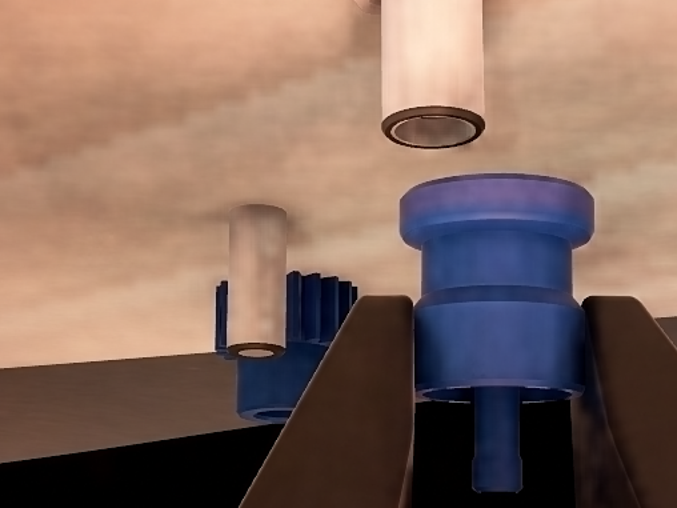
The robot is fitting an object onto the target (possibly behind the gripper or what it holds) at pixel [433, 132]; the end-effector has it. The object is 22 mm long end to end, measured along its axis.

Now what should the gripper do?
Swing the object's back end 5 degrees toward the viewer, pivoting on its leading end. Shift the object 4.8 mm to the left and 7.7 mm away from the viewer. Then slide it straight on.
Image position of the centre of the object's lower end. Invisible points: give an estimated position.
[496, 196]
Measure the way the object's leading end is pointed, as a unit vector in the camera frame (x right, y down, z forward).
[0.01, -0.99, 0.14]
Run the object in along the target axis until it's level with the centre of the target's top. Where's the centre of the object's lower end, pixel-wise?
[493, 93]
